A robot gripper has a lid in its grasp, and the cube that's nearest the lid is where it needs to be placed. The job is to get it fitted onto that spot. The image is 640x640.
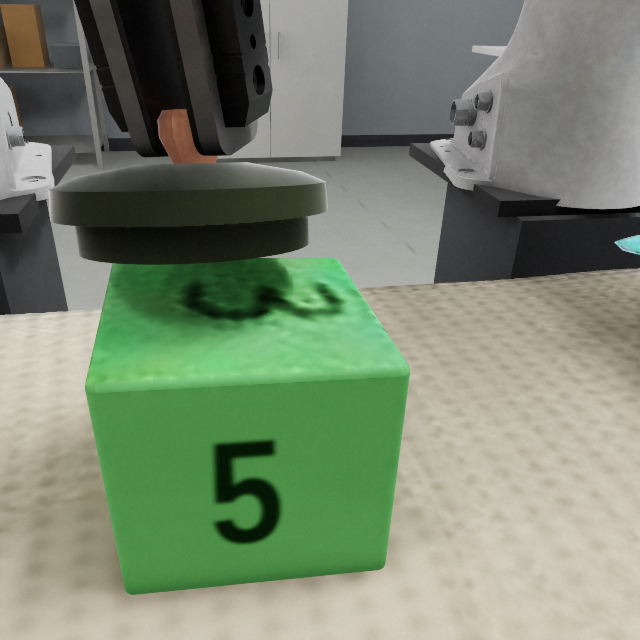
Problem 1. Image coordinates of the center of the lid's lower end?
[198, 245]
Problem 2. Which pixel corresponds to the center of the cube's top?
[239, 302]
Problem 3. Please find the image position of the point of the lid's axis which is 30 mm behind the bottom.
[188, 120]
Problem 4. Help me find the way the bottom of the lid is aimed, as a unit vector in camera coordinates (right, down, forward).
[0.02, 0.96, 0.27]
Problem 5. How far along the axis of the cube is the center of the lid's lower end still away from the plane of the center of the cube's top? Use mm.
12.2 mm
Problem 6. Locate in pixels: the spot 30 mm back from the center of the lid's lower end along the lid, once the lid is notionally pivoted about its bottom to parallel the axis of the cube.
[189, 121]
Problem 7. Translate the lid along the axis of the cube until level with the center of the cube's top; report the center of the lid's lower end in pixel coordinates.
[201, 288]
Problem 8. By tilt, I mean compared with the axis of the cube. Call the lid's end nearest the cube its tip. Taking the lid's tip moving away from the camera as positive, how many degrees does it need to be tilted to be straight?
13.5°
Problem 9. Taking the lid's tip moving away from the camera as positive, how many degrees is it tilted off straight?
-13.5°
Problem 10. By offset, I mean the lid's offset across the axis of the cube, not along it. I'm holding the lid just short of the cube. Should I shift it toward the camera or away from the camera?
I should shift it toward the camera.
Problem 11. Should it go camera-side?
Yes.
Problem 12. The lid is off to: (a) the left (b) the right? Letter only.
a
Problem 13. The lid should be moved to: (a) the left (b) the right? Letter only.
b
